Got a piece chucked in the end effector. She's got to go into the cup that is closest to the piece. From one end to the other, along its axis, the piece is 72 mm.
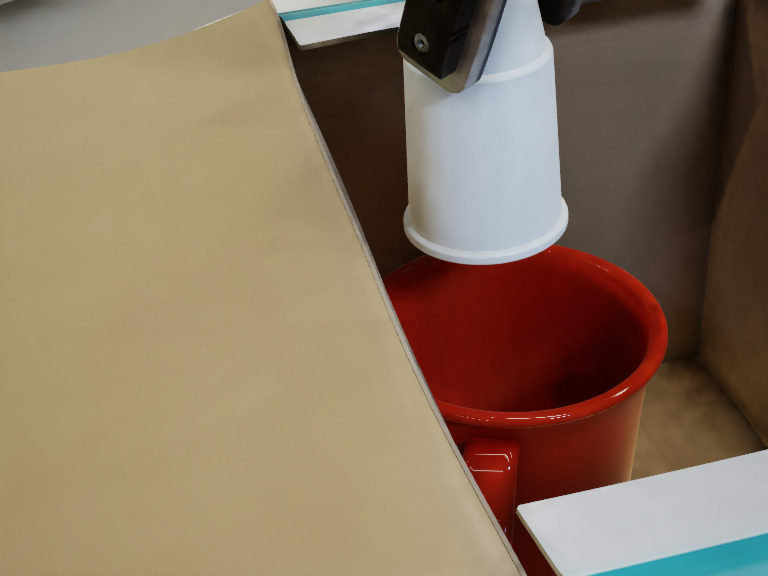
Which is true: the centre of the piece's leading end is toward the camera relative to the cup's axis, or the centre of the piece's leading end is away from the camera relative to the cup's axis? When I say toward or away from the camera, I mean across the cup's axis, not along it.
away

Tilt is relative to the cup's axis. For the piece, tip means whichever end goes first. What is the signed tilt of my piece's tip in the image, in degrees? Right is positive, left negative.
2°

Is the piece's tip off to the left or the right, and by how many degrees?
The right, 2°
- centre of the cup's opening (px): (509,320)
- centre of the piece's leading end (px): (485,224)
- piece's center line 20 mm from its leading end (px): (482,160)
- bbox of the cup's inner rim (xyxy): [367, 246, 653, 409]
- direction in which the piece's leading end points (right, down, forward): [0.08, 0.83, 0.56]
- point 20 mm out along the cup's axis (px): (509,262)
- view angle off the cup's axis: 55 degrees
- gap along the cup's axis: 30.9 mm
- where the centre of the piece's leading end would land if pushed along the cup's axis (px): (486,314)
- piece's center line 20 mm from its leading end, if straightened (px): (485,160)
